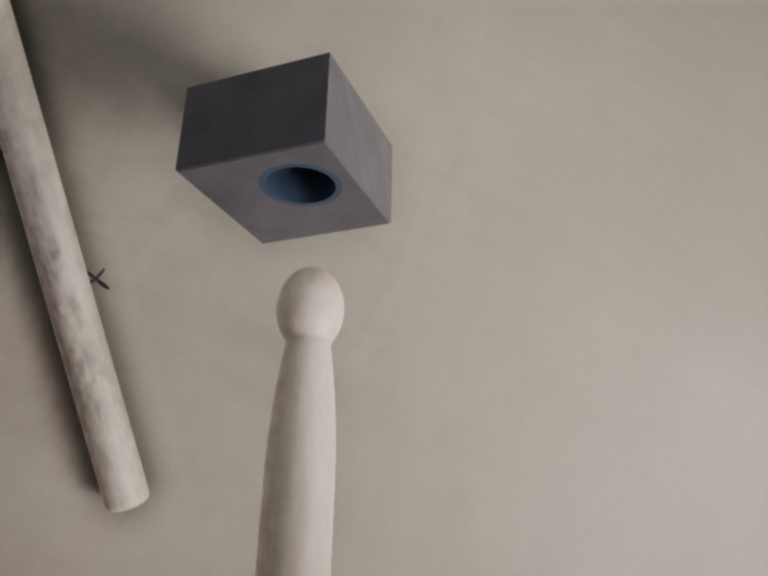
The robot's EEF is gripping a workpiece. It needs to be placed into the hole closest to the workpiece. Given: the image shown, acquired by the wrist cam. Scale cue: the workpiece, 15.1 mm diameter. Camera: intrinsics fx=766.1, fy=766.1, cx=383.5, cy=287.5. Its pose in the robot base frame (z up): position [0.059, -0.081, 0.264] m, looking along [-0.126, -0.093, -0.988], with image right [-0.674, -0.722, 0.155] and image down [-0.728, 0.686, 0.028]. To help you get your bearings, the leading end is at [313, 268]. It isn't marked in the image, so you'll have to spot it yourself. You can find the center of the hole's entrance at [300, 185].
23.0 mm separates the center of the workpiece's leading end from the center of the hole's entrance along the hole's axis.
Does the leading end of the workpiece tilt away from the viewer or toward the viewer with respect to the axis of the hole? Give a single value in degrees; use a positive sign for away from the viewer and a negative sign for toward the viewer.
-1

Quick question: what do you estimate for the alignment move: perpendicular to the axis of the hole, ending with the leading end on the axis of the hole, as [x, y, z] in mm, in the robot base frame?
[2.0, 3.6, -3.1]
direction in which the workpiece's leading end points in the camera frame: [0.03, -0.93, 0.37]

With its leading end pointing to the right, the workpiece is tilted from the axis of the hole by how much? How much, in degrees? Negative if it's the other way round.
0

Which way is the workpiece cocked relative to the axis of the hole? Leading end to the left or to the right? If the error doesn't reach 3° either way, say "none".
none

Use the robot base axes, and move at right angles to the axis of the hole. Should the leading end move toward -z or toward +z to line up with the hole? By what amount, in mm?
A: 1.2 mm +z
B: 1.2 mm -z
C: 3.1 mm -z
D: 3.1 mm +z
C
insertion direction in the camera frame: [0.02, -0.92, 0.38]
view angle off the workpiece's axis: 67°
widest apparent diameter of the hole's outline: 71 px
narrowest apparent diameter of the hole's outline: 35 px

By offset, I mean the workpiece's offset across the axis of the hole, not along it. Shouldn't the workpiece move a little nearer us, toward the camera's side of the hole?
No
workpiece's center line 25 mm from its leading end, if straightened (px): [306, 375]

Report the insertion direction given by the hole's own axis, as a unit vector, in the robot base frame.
[0.61, -0.68, -0.40]
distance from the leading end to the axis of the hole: 5.2 mm
